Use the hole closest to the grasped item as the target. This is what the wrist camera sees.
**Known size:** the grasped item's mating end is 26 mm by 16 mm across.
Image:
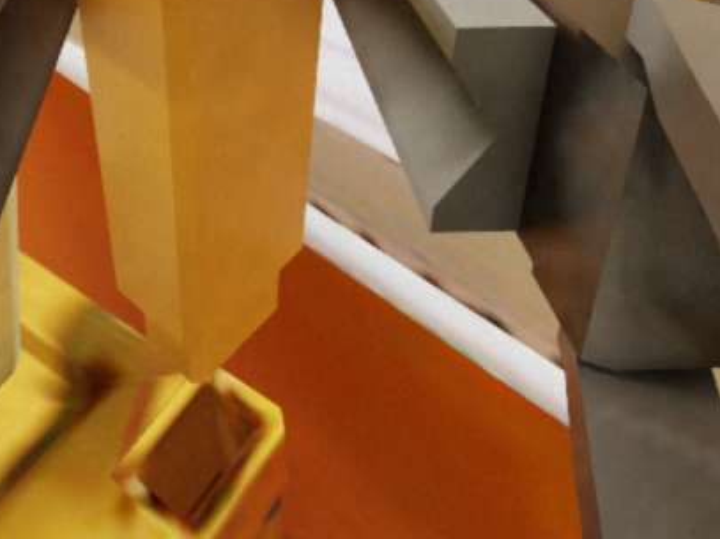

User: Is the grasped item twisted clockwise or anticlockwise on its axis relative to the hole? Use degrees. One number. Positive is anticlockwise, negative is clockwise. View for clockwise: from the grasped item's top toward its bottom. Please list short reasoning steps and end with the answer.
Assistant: Across its bottom, its midline runs from x=186, y=298 to x=241, y=344
Matched to the hole, that would run from x=184, y=300 to x=244, y=341
So it's rolled about 5° clockwise
=> -5
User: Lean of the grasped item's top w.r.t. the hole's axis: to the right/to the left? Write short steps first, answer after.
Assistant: Bottom at x=213, y=320
50 mm back along its center line: x=209, y=149
If it were straight, that would be at x=187, y=147
The difference has a component of 21.4 px to the right
At about 5.79 px/mm, that's 21.4 / 5.79 = 3.7 mm
Its top leans asin(3.7 / 50) = 4° that way, so its bottom points to the left
=> Right
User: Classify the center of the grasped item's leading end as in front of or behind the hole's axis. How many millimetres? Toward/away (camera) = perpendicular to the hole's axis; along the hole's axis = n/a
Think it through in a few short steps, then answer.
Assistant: Bottom at x=213, y=320, hole at x=197, y=445
Gap along the axis ≈ 33.9 mm
Pushed straight in, it lands at x=226, y=406
Its miss has a component of 31.7 px away from the viewer
Scale that way ≈ 4.26 px/mm
Offset = 31.7 / 4.26 = 7.4 mm
=> Behind, 7.4 mm
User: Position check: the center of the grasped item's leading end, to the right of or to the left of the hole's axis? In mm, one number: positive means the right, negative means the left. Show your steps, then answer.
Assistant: Bottom at x=213, y=320, hole at x=197, y=445
Gap along the axis ≈ 33.9 mm
Pushed straight in, it lands at x=226, y=406
Its miss has a component of 35.3 px to the right
Scale that way ≈ 4.35 px/mm
Offset = 35.3 / 4.35 = 8.1 mm
=> 8.1
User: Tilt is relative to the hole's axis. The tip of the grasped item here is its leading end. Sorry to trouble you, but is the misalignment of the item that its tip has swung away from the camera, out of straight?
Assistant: Yes
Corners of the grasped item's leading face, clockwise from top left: x=142, y=338, x=227, y=261, x=282, y=303, x=197, y=388
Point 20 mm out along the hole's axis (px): x=187, y=397
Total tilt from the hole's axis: 5 deg
